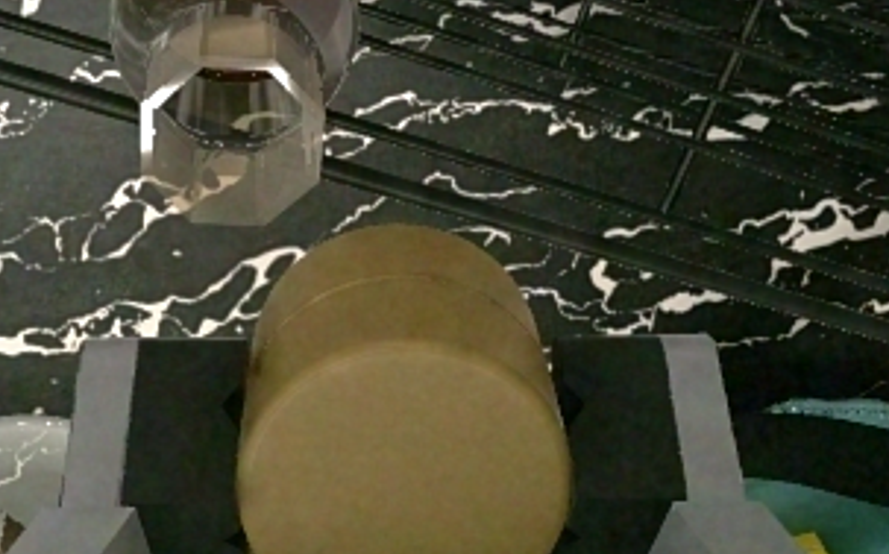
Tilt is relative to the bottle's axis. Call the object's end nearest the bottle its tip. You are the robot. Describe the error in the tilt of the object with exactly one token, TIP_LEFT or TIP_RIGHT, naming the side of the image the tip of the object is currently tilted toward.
TIP_RIGHT
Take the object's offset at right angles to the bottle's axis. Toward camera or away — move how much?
11 mm toward the camera.
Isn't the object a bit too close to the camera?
No
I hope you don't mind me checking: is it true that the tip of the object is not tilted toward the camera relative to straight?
Yes
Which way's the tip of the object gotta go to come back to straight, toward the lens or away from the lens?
Toward
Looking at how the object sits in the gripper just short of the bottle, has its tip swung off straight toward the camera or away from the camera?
Its tip has swung 4° away from the camera.
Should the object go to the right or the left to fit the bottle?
It should go to the left.
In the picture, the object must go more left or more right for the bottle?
More left
